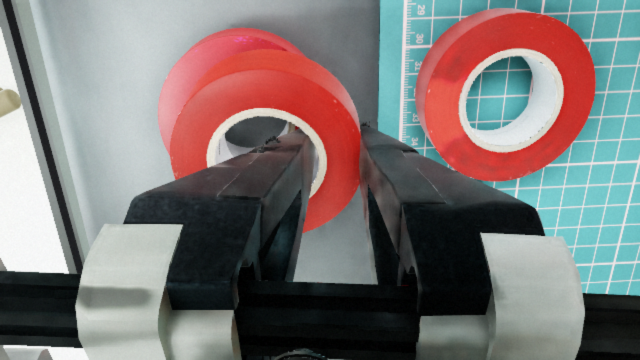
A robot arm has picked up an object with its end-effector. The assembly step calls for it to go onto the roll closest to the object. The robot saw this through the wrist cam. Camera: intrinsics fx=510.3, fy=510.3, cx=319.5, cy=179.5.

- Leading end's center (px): (272, 135)
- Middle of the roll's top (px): (243, 123)
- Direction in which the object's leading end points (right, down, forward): [-0.01, -0.54, 0.84]
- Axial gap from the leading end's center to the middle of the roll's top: 8.3 mm
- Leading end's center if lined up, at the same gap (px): (241, 131)
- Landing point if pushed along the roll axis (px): (273, 127)
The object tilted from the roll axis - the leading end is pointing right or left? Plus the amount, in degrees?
0°
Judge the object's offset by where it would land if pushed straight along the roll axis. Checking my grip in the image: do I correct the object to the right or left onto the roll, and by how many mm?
Left, 10.3 mm
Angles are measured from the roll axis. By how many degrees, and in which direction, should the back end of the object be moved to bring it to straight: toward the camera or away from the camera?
8°, toward the camera
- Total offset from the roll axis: 10.3 mm
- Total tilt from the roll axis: 8°
